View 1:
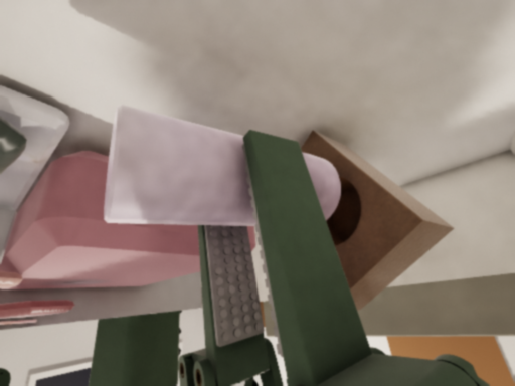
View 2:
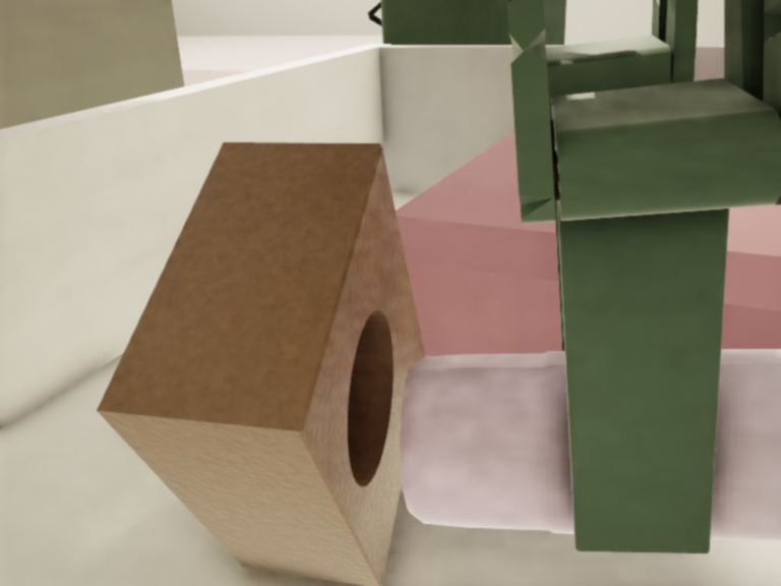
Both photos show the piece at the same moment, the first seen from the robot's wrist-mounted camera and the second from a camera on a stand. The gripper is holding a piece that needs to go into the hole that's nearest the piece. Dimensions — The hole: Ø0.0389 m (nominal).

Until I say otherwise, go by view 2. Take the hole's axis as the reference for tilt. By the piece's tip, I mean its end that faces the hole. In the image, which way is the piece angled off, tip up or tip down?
Tip down
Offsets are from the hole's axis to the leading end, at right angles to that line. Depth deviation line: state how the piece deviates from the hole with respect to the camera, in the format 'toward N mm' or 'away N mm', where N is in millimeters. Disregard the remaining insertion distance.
away 4 mm
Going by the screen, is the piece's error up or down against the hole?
The error is down on the screen.
